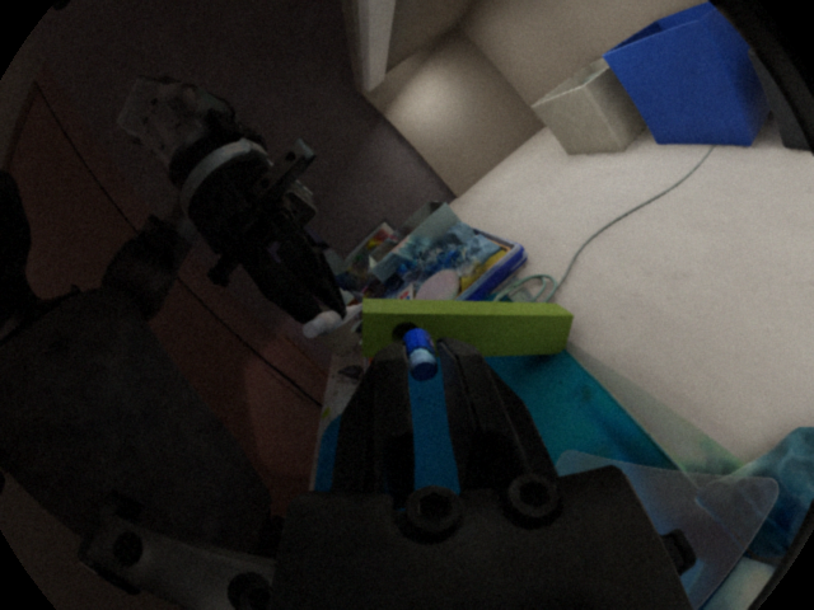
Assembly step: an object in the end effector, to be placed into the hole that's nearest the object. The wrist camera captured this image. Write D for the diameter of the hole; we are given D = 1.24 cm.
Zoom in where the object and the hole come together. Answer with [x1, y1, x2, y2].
[350, 280, 480, 410]
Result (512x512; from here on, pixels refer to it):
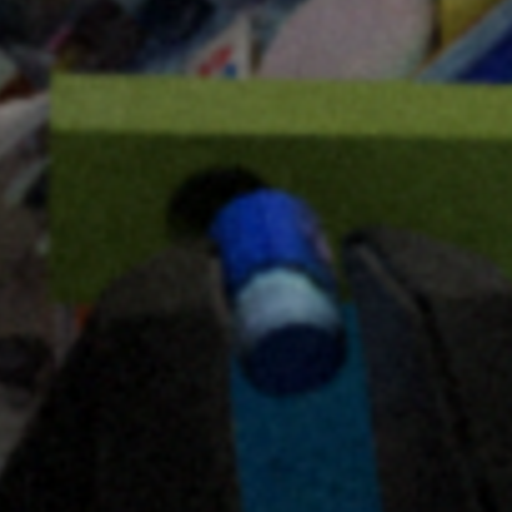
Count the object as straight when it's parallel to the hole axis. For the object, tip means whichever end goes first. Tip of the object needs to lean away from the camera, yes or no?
Yes
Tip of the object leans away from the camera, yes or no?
No
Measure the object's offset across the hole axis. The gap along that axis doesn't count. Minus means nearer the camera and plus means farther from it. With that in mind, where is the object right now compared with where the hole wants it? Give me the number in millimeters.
-6 mm
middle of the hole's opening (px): [222, 218]
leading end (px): [265, 239]
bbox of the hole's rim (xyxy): [165, 166, 280, 269]
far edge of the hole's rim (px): [237, 267]
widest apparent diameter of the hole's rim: 117 px
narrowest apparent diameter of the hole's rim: 102 px
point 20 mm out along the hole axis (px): [246, 310]
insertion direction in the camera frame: [-0.11, -0.35, 0.93]
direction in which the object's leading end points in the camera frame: [-0.10, -0.41, 0.91]
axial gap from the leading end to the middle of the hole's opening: 19 mm
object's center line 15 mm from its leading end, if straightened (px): [290, 320]
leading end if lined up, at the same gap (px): [245, 305]
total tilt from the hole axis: 4°
